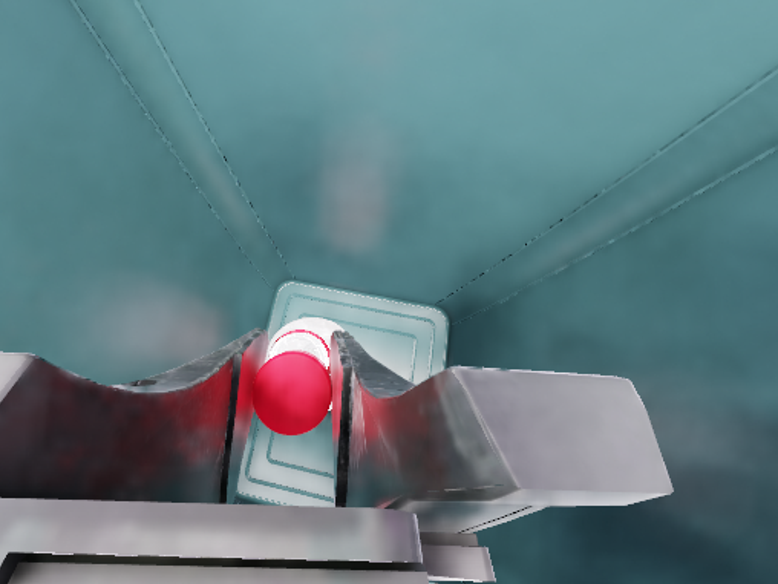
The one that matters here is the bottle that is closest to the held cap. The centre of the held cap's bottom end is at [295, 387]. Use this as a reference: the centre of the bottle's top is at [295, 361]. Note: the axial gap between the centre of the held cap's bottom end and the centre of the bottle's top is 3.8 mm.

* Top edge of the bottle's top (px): [296, 332]
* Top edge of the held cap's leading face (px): [295, 349]
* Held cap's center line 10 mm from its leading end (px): [292, 391]
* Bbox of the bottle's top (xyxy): [267, 333, 323, 390]
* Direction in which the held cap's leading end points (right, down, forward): [-0.01, 0.17, 0.99]
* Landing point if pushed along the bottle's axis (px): [296, 387]
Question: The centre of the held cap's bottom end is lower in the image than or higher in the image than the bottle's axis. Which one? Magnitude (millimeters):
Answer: 11.1 mm lower
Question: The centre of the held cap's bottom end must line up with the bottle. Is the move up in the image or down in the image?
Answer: Up
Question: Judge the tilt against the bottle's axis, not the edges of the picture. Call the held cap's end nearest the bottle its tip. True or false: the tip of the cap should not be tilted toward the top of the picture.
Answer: True
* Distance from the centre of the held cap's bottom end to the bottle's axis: 11.1 mm
